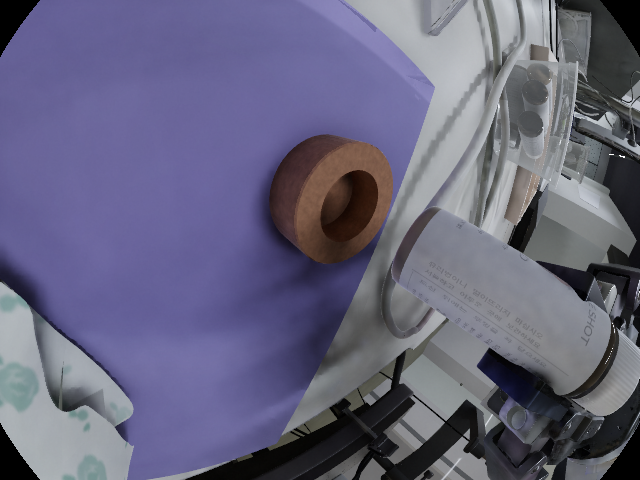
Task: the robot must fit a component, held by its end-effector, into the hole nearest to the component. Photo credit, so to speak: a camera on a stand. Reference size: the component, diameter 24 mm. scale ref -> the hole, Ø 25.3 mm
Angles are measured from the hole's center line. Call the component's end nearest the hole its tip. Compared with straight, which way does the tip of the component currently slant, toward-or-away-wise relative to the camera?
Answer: Toward the camera
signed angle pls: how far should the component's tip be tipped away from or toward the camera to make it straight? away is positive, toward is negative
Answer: +9.0°
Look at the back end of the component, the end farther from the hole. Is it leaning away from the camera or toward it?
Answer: Away
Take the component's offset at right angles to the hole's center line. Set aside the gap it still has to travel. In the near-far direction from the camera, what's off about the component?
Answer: It's too far from the camera.
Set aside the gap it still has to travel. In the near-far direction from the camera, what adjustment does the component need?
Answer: Move it nearer the camera.
